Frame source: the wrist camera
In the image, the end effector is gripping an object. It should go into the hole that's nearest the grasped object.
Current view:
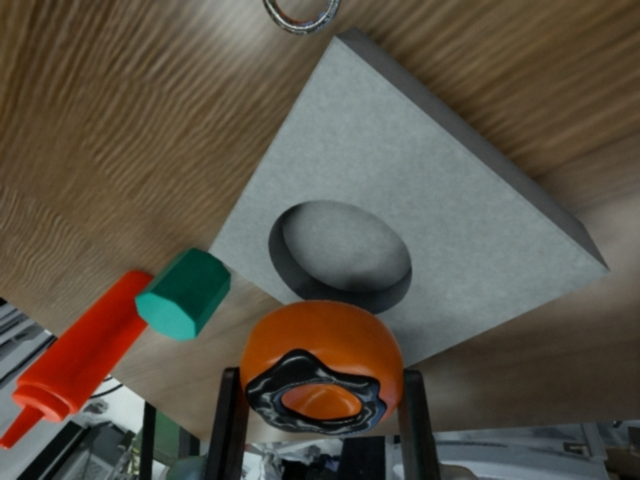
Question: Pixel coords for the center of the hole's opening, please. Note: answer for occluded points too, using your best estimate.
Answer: [336, 265]
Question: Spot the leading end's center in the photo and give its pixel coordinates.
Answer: [323, 342]
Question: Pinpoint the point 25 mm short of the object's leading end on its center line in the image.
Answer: [322, 405]
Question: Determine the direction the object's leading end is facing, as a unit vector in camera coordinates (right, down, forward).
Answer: [0.03, -0.61, 0.79]
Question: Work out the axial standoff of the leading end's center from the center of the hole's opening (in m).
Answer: 0.0237 m
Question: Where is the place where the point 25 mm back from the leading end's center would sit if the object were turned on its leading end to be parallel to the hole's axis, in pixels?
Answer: [303, 401]
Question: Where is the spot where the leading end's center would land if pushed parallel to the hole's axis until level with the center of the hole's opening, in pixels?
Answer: [337, 300]
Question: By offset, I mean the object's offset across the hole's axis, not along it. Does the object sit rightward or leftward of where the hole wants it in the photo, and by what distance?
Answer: Rightward, 5.9 mm
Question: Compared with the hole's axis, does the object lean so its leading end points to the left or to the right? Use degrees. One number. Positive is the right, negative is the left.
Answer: -15
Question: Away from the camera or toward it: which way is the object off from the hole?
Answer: away
